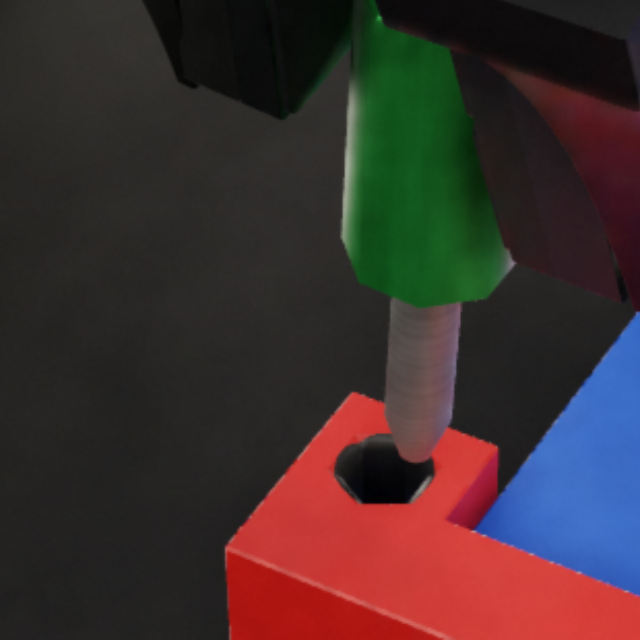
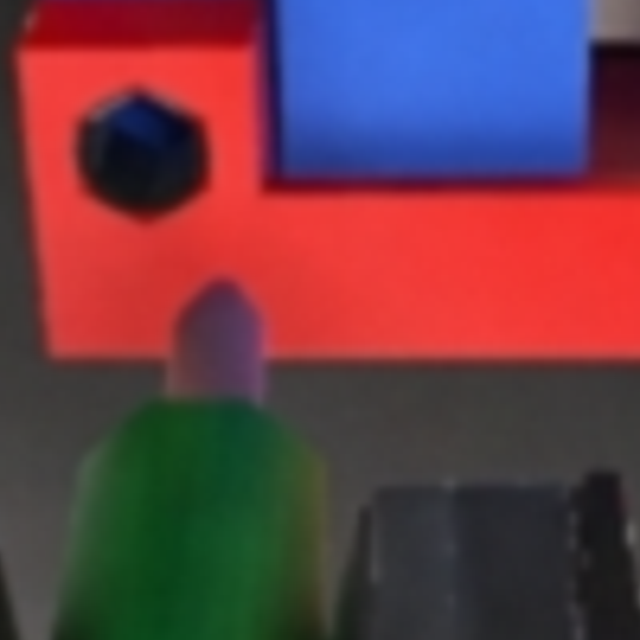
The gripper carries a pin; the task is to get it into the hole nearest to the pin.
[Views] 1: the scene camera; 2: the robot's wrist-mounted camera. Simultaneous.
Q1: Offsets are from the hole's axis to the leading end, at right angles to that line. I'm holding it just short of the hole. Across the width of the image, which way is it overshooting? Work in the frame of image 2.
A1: To the right.
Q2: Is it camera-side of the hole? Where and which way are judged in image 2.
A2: No.
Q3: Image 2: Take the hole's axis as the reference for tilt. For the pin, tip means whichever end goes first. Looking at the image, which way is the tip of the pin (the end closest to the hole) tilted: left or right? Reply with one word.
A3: left
